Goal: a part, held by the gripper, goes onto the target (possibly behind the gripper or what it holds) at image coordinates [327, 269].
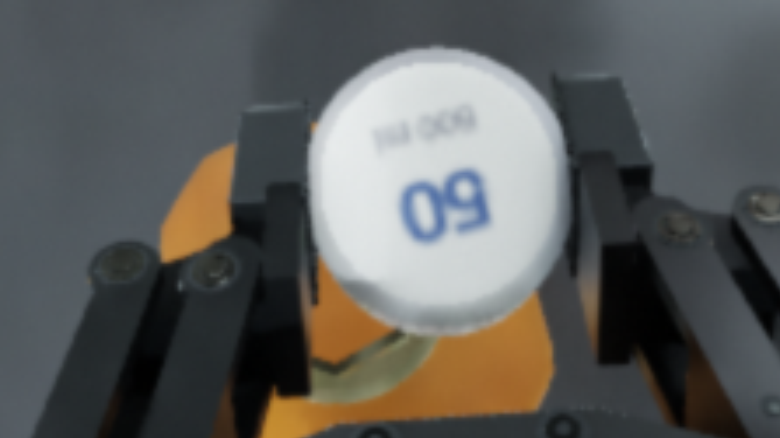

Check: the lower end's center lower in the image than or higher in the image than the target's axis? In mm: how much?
Higher, 7.2 mm

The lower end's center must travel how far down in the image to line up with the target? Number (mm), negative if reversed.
7.2
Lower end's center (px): (437, 204)

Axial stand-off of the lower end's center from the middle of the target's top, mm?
Can't tell exactly when looking along the axis: probably 0 to 12 mm. A side view would help.
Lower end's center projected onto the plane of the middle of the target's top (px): (437, 213)
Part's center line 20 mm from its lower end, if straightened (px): (437, 181)
